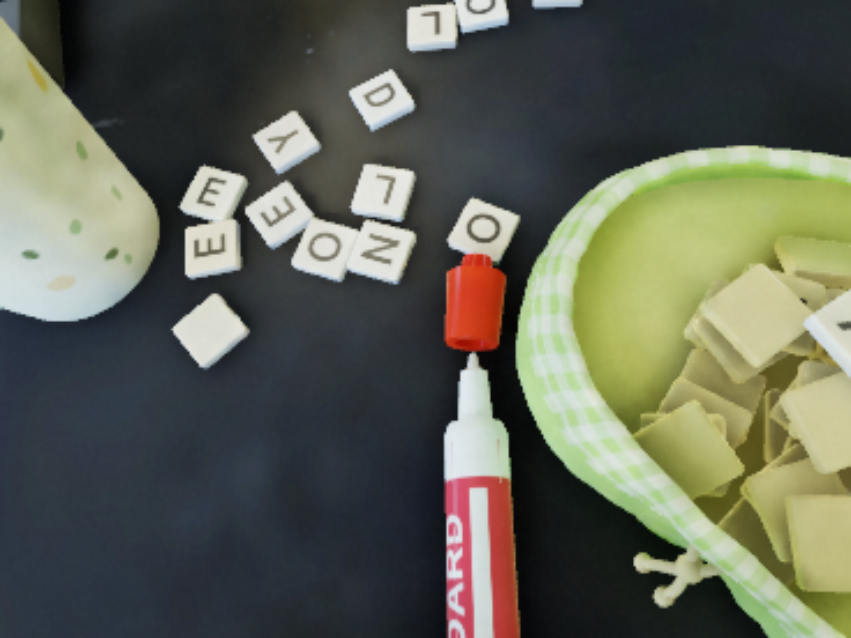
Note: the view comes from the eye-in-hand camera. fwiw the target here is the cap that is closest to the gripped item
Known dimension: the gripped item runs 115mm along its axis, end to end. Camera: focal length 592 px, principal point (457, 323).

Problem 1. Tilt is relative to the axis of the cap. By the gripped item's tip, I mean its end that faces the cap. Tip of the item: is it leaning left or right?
Left.

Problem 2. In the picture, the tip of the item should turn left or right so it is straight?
right

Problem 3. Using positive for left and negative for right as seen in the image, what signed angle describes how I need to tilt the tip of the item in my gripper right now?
-5°

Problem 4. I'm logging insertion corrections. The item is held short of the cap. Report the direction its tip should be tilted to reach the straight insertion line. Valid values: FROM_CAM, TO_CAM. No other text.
TO_CAM

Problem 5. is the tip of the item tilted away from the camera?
yes

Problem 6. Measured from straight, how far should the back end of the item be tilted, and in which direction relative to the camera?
6°, away from the camera
